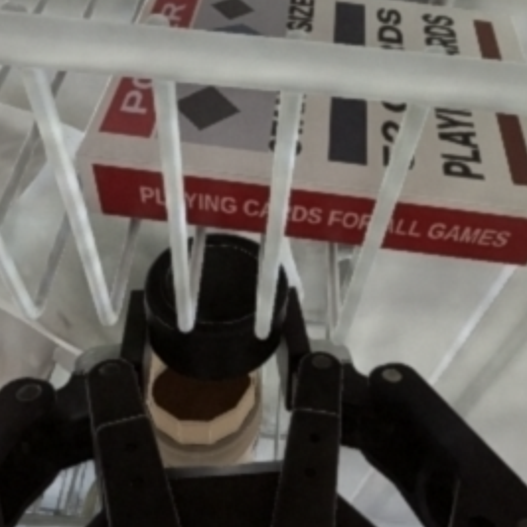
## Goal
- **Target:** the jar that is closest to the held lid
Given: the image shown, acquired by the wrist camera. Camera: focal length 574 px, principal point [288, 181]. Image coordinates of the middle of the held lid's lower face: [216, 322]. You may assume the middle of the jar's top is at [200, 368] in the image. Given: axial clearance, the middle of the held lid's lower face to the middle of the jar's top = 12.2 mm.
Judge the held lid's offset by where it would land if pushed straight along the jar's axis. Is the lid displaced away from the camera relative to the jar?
Yes
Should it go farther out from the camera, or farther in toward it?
Farther in toward the camera, 9.5 mm.
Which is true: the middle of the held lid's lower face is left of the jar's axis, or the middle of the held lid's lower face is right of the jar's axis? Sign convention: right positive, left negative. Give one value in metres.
0.0054
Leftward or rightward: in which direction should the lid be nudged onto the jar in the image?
Leftward
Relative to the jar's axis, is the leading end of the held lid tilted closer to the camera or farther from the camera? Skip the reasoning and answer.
Closer
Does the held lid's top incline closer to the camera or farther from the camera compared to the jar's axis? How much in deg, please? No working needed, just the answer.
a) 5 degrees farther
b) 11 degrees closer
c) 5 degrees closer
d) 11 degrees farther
d
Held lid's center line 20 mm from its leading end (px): [217, 279]
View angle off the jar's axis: 25 degrees
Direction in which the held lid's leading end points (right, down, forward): [-0.09, 0.80, 0.59]
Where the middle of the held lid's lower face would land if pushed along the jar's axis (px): [216, 340]
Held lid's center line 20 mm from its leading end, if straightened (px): [216, 289]
